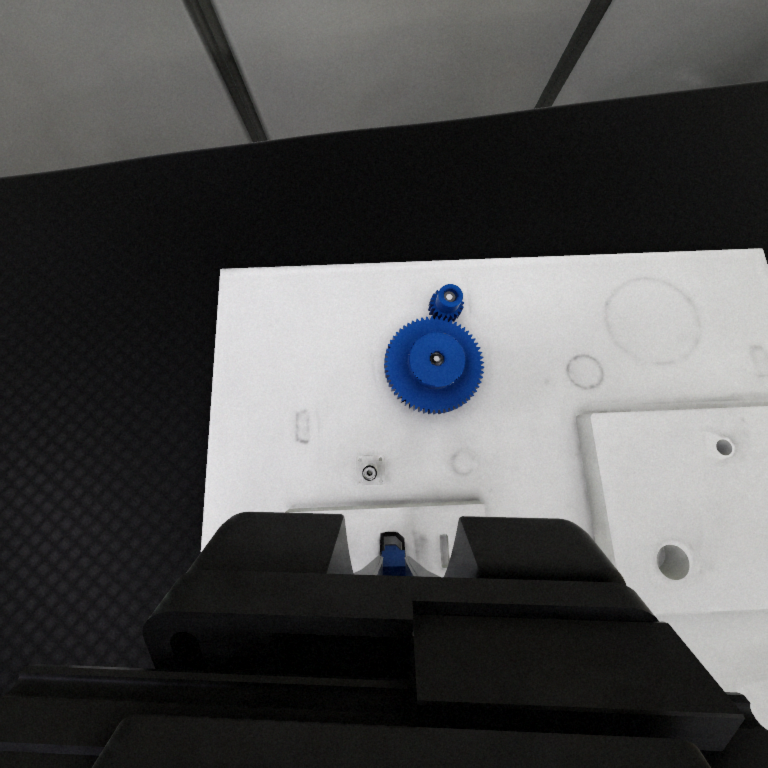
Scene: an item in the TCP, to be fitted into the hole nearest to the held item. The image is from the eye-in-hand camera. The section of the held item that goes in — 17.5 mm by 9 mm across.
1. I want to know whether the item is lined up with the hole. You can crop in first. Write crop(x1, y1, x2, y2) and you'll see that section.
crop(350, 520, 450, 620)
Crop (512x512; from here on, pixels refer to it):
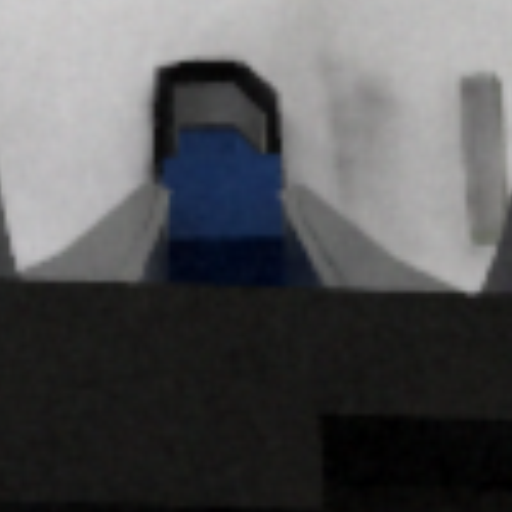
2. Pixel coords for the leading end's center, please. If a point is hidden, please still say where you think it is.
x=223, y=210
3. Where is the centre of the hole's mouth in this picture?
x=221, y=174
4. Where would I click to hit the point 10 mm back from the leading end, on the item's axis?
x=224, y=264
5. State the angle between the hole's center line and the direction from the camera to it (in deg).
20
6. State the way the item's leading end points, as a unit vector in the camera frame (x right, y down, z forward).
[0.03, 0.08, 1.00]
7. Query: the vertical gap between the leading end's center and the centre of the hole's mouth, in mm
4
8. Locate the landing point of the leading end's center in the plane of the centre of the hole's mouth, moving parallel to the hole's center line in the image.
x=222, y=194
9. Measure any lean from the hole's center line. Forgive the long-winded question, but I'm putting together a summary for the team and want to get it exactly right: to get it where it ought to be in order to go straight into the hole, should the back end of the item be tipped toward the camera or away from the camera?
Toward
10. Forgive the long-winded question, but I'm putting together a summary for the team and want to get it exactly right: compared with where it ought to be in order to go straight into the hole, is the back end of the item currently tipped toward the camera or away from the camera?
Away
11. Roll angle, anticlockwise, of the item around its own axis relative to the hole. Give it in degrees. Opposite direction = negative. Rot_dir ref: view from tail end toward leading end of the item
-1
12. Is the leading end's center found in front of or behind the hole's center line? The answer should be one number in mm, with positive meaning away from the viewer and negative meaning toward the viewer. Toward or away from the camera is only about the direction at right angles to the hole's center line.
2
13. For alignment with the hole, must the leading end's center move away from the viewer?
no
